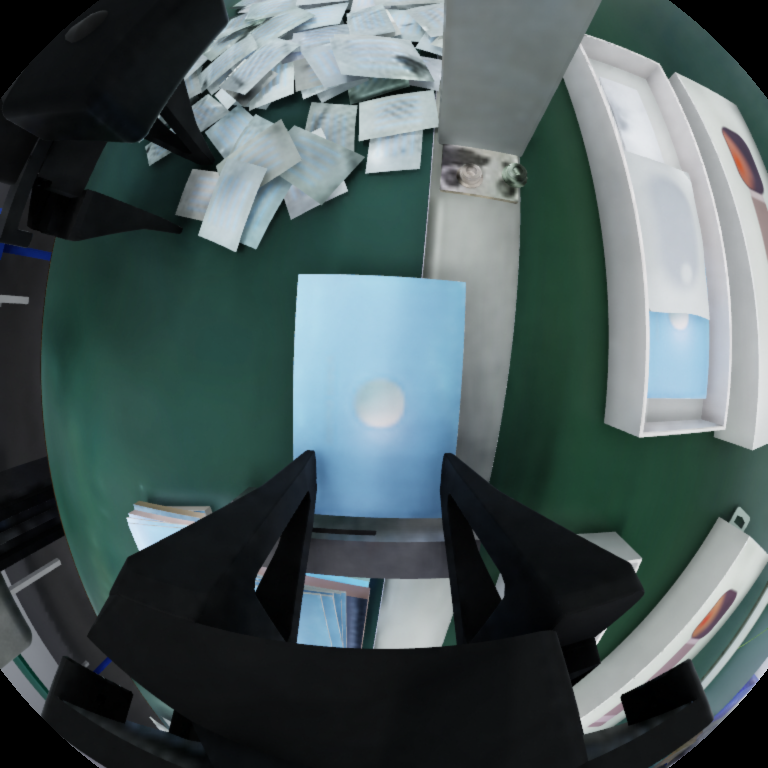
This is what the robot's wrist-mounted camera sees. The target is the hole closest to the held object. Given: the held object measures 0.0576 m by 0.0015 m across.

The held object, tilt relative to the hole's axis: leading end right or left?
left
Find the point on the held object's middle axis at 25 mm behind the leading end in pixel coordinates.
(374, 454)
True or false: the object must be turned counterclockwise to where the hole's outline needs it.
False
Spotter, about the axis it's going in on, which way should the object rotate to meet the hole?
Clockwise
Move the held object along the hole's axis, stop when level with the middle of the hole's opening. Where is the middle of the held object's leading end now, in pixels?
(372, 532)
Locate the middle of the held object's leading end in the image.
(371, 516)
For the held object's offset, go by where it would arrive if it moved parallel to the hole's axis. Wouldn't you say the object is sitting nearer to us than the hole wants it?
Yes
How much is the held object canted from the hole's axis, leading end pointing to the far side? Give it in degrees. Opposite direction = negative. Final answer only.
1
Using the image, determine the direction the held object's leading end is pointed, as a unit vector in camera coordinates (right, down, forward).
[-0.05, 0.99, 0.10]
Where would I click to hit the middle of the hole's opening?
(300, 528)
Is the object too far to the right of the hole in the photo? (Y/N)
Y
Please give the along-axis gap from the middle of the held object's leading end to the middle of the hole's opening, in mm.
6.8 mm
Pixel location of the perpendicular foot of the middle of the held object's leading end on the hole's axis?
(298, 514)
